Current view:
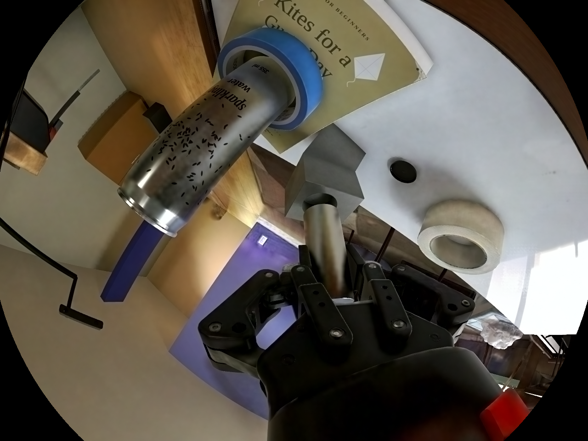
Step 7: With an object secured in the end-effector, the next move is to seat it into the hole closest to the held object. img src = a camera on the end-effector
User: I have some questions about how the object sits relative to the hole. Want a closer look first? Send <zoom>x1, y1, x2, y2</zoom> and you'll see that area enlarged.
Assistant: <zoom>210, 130, 370, 290</zoom>
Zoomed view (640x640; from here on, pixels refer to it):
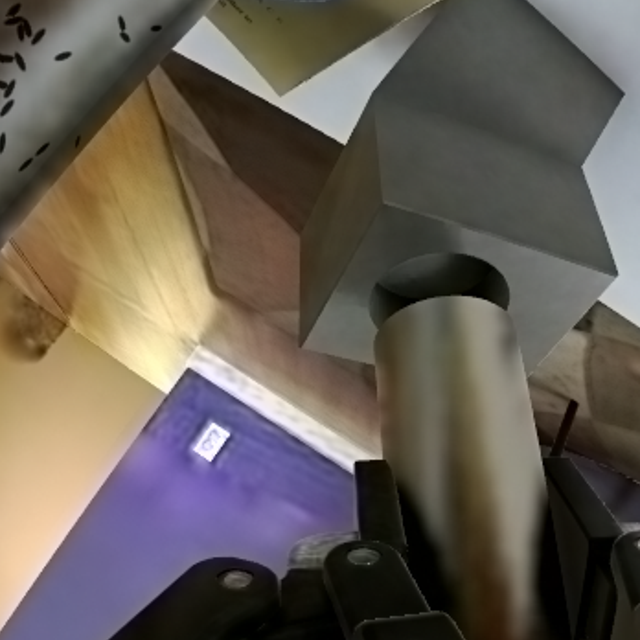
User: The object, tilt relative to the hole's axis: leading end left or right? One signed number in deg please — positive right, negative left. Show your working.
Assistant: Leading end at (445, 342)
50 mm back along its center line: (473, 554)
If it were straight, that would be at (469, 549)
The difference has a component of 3.3 px right
At about 5.33 px/mm, that's 3.3 / 5.33 = 0.6 mm
Its rear end leans asin(0.6 / 50) = 1° that way, so its leading end points left
Answer: -1
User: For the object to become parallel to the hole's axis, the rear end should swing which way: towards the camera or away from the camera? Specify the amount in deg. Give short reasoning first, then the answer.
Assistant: If it were straight, the object would be seen about 51° from end-on
It's seen about 54° from end-on
Its rear end leans 54 - 51 = 3° away from the camera, so its leading end points towards the camera
Answer: 3 degrees towards
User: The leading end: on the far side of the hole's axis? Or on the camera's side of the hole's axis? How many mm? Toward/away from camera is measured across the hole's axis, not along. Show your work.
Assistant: Leading end at (445, 342), hole at (439, 303)
Gap along the axis ≈ 17.8 mm
Pushed straight in, it lands at (437, 283)
Its miss has a component of 20.5 px towards the camera
Scale that way ≈ 2.85 px/mm
Offset = 20.5 / 2.85 = 7.2 mm
Answer: 7.2 mm to the camera's side
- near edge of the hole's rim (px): (432, 253)
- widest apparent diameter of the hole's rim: 142 px
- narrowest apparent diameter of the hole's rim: 95 px
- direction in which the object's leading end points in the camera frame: [-0.04, -0.81, 0.58]
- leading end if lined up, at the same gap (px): (447, 362)
